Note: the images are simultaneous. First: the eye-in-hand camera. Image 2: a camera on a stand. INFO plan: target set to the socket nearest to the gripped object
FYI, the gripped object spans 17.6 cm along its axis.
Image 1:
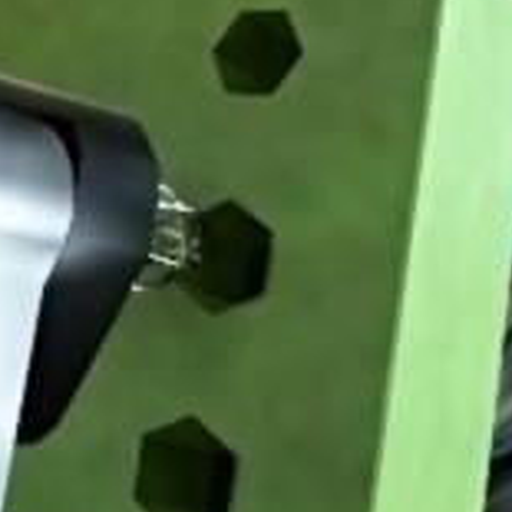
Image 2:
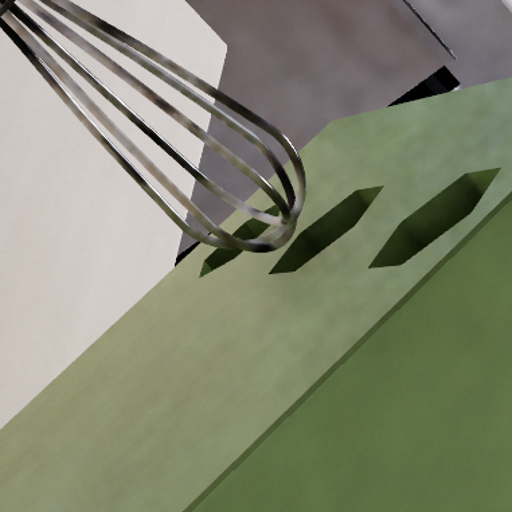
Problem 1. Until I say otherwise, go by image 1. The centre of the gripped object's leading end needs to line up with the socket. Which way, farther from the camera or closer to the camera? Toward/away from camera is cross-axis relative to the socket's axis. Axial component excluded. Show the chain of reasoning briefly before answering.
Image 1: leading end at (194, 246), socket at (221, 256)
Image 2: leading end at (293, 232), socket at (325, 230)
Let g be the gap along the axis, d the offset away from image 1's camera, and s the offset downward in image 1
s ≈ 0.2 mm
In image 1 it looks 4.4 mm out along the axis: 0.56 g + 0.83 d = 4.4
In image 2 it looks 2.5 mm out along the axis: 0.98 g - 0.01 d - 0.21 s = 2.5
Solving: g = 2.6 mm, d = 3.5 mm
=> Closer
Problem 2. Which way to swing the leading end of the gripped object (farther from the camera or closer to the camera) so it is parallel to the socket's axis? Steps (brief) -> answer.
If it were straight, the gripped object would be seen about 35° from end-on
It's seen about 46° from end-on
Its rear end leans 46 - 35 = 11° farther from the camera, so its leading end points closer to the camera
=> Farther
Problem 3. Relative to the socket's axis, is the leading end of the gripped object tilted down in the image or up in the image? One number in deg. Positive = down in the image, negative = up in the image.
-6
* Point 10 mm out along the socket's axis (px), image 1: (186, 242)
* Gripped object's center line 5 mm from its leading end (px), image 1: (172, 240)
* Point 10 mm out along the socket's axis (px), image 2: (278, 172)
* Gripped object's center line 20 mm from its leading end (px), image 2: (180, 137)
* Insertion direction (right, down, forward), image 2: [0.62, 0.73, 0.28]
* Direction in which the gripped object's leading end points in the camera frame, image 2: [0.72, 0.58, 0.38]
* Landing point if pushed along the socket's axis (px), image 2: (306, 247)
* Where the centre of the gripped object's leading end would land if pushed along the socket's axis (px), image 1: (203, 250)
